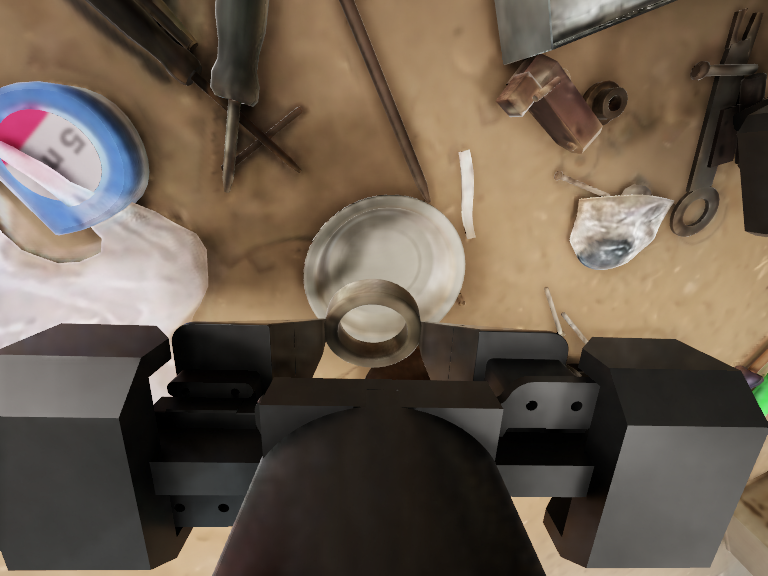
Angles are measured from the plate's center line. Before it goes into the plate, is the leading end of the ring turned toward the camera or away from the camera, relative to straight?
toward
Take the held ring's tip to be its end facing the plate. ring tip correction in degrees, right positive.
-11
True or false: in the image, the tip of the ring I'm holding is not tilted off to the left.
True
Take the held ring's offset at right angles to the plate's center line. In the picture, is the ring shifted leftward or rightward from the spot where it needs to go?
It's shifted leftward.
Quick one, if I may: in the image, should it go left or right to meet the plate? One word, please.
right
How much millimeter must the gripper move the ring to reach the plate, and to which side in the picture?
16 mm to the right
